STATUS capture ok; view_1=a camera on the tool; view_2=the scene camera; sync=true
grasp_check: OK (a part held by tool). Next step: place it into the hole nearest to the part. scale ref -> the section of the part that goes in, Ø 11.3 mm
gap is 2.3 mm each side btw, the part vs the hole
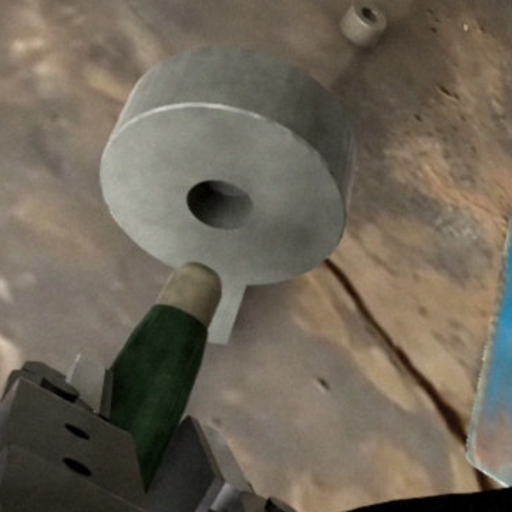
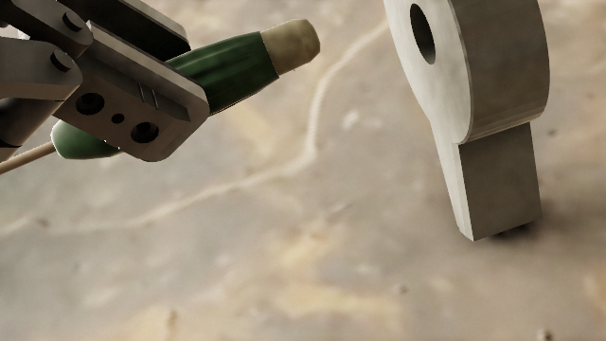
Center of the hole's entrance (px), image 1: (220, 205)
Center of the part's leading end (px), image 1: (204, 270)
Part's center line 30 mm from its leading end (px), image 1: (139, 402)
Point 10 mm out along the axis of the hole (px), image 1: (210, 237)
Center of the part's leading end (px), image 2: (317, 33)
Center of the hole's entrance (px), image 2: (422, 34)
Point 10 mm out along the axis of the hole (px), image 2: (385, 46)
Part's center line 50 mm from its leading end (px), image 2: (126, 115)
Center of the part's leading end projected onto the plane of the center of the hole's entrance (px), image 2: (418, 2)
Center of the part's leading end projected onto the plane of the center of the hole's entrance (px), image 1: (231, 180)
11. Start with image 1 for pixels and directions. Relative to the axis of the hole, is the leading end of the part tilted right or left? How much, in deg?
Right, 8 deg
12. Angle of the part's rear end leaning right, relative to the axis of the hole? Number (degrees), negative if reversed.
-8
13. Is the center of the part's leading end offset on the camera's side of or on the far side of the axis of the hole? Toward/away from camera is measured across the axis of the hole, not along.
Camera's side
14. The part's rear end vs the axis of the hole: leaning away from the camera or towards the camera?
Away
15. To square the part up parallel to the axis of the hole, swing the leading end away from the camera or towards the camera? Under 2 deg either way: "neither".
Away
